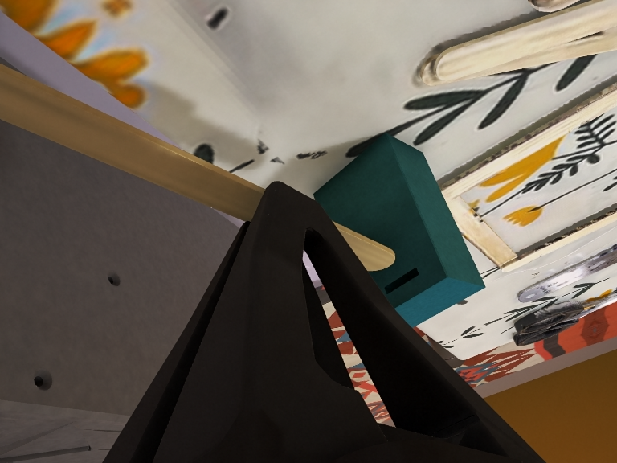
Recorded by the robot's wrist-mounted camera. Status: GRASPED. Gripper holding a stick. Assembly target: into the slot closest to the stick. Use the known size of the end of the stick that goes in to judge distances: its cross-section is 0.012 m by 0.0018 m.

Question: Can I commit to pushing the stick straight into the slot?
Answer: No. Tilt the stick's tail end 7 degrees toward the bottom of the picture and 7 degrees to the near side, pivoting on its leading end. Roll it 8 degrees counterclockwise, as seen from its tail end. Move the stick 3.7 mm toward the bottom of the picture and 1.4 mm to the far side. Then push it straight in.
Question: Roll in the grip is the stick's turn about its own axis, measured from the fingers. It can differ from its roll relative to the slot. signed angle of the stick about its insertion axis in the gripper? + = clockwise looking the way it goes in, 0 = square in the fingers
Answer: +11°
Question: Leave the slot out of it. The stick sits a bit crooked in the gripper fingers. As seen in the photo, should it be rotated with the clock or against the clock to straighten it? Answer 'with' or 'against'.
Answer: against
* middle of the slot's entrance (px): [401, 281]
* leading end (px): [387, 264]
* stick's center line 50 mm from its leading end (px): [242, 200]
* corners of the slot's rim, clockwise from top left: [384, 287], [416, 267], [419, 274], [386, 294]
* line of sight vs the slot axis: 37 degrees
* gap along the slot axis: 9.9 mm
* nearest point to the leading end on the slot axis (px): [380, 276]
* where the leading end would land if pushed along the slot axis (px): [407, 270]
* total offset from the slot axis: 3.9 mm
